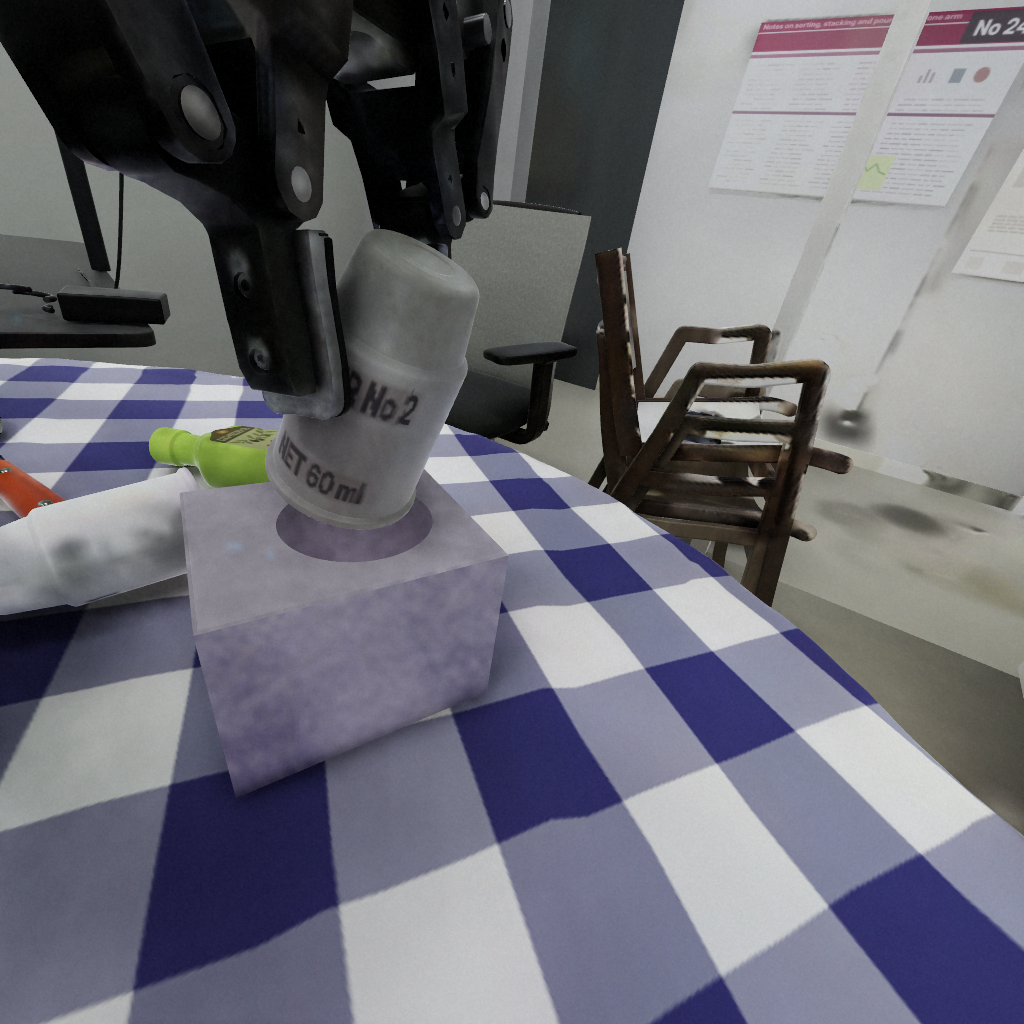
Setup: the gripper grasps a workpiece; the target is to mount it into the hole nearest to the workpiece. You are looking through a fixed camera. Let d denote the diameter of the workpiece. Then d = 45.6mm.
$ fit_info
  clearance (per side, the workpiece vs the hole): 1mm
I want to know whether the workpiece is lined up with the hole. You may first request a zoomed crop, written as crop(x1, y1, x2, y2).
crop(0, 120, 590, 710)
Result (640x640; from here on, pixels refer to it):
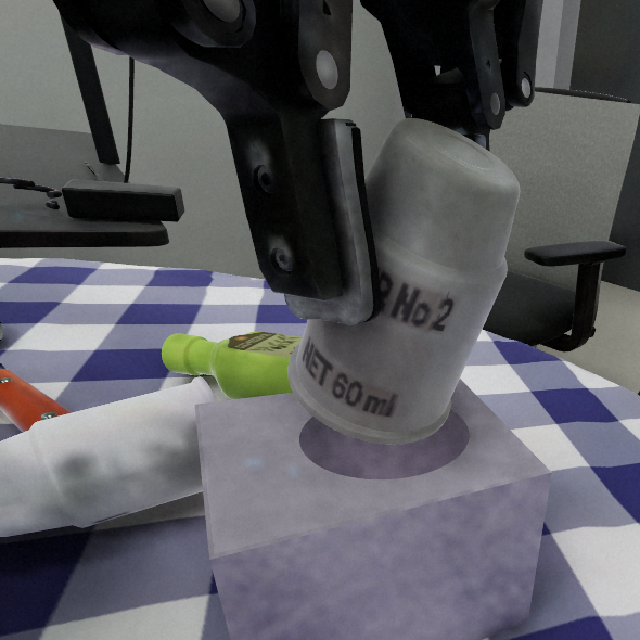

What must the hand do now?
Tilt the workpiece's back end 16.7° left and 15.8° to the far side, pivoting on its bottom. Shift the workpiece 4 mm right and 6 mm to the near side. Then guide it straight in.

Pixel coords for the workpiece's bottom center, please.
[374, 385]

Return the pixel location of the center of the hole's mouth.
[388, 432]

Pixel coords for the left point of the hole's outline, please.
[299, 435]

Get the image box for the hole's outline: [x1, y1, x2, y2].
[300, 395, 468, 479]

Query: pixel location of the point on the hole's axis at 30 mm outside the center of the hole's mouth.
[385, 336]

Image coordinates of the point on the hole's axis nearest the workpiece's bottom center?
[387, 394]

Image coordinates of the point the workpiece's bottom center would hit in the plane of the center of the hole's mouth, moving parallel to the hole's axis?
[375, 423]

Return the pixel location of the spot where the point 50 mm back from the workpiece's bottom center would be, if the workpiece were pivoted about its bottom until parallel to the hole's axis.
[366, 202]

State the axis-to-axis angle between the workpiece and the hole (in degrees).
22.8°
